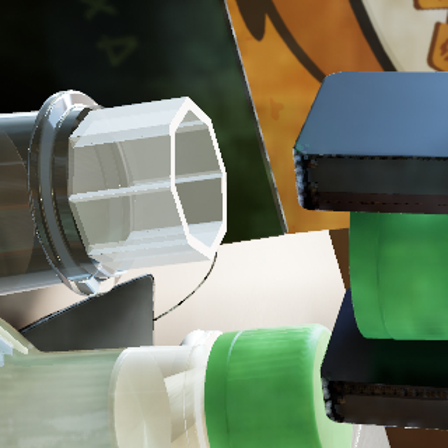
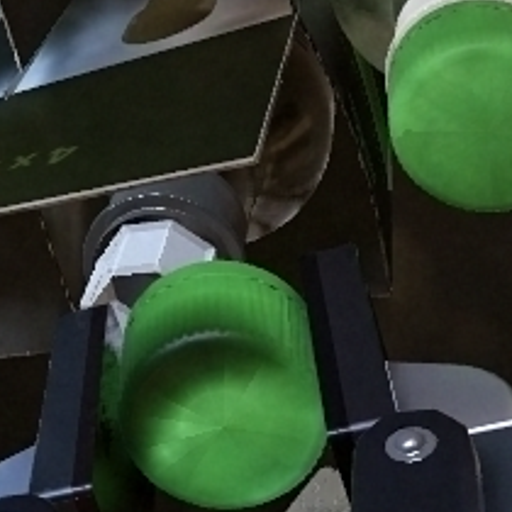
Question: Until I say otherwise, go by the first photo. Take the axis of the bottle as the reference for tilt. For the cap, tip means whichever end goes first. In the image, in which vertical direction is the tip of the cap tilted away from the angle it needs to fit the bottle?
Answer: Up
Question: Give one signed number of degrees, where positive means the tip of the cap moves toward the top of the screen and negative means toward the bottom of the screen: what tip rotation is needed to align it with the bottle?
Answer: -7
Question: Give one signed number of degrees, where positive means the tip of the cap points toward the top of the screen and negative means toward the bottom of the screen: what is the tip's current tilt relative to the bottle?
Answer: 7
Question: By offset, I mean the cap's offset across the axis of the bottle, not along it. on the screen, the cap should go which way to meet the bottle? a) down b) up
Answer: b
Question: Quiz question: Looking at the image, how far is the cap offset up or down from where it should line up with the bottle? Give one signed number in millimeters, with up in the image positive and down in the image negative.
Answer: -10 mm
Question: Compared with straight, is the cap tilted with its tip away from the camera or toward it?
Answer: It's tilted with its tip toward the camera.
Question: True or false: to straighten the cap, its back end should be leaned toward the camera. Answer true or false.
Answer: true
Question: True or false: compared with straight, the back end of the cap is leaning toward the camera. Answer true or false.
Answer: false
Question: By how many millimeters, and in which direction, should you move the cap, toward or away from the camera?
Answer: 12 mm toward the camera
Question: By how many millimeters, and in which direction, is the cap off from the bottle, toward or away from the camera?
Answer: 12 mm away from the camera
